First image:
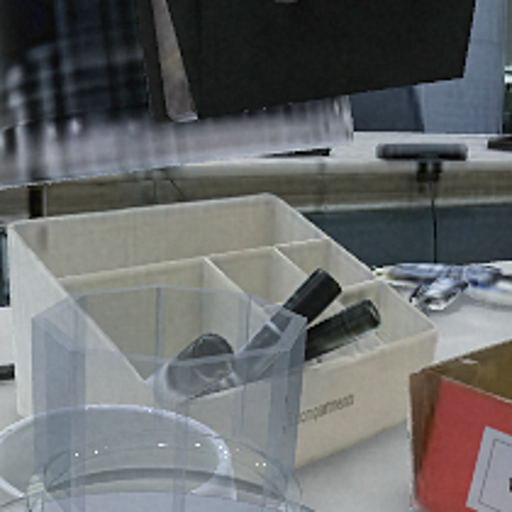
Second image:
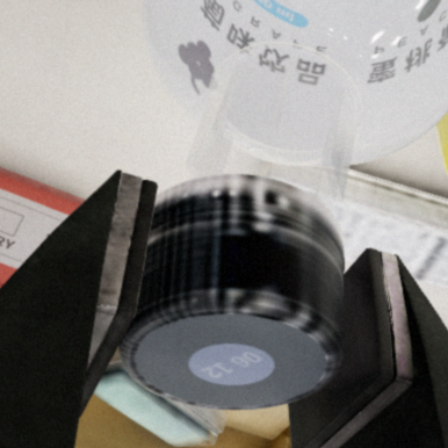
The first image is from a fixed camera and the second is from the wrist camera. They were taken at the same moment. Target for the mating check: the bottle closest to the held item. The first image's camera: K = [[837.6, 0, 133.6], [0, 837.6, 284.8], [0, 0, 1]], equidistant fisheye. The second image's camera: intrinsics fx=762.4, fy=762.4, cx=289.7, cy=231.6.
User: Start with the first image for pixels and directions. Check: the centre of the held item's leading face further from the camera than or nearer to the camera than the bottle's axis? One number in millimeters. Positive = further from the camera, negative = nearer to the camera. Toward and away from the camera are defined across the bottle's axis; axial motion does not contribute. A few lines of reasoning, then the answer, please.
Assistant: The first image: leading end at [174, 165], bottle at [172, 317]
The second image: leading end at [236, 244], bottle at [263, 183]
Let g be the gap along the axis, d the offset away from the first image's camera, and s the offset to the right in the first image
s ≈ 0.0 mm
In the first image it looks 13.4 mm out along the axis: 0.96 g + 0.29 d = 13.4
In the second image it looks -1.4 mm across the axis (right is positive): 0.68 d - 0.74 s = -1.4
Solving: g = 14.6 mm, d = -2.1 mm
Answer: -2.1

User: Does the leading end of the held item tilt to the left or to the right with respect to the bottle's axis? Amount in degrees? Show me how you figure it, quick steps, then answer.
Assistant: Leading end at [174, 165]
10 mm back along its center line: [160, 54]
If it were straight, that would be at [176, 52]
The difference has a component of 16.2 px to the left
At about 11.39 px/mm, that's 16.2 / 11.39 = 1.4 mm
Its tail end leans asin(1.4 / 10) = 8° that way, so its leading end points to the right
Answer: Right, 8 degrees

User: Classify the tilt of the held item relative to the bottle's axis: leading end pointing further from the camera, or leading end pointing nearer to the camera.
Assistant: Nearer
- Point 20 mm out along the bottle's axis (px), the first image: [175, 104]
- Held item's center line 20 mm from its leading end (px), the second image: [231, 363]
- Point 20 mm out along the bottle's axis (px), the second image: [236, 281]
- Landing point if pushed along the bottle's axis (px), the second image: [256, 174]
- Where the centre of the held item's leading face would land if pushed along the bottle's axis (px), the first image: [171, 324]
